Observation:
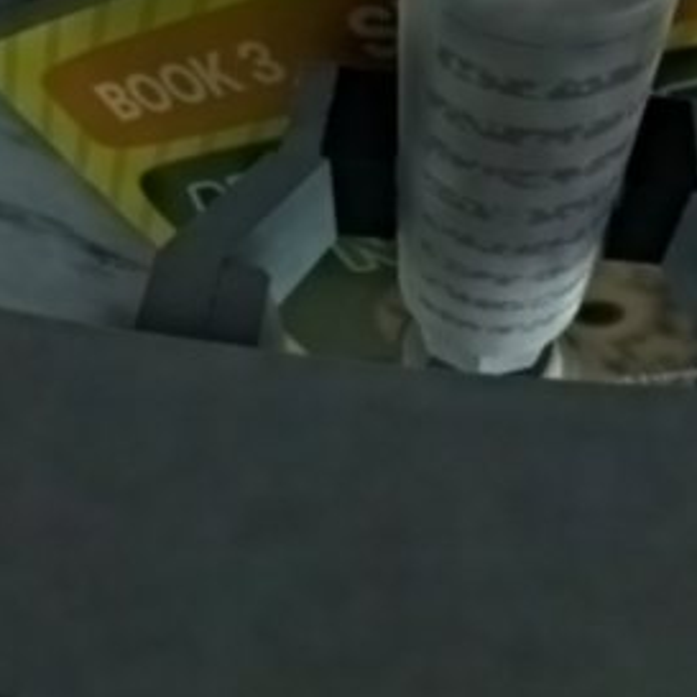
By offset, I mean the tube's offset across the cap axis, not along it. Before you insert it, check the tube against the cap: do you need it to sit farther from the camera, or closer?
Farther
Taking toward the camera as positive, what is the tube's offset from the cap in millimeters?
1.7 mm
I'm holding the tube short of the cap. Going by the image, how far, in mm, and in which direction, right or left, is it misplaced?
4.1 mm, right
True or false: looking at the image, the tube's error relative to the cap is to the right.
True
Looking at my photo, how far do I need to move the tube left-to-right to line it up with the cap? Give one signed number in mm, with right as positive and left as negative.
-4.1 mm
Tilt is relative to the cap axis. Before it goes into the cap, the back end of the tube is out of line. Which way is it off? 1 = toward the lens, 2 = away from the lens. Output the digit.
1
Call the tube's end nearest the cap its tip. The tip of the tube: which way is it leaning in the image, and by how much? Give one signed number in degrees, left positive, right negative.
13°
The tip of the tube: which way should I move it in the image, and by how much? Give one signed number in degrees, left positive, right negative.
-13°
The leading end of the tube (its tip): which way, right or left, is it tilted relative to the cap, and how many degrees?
Left, 13°
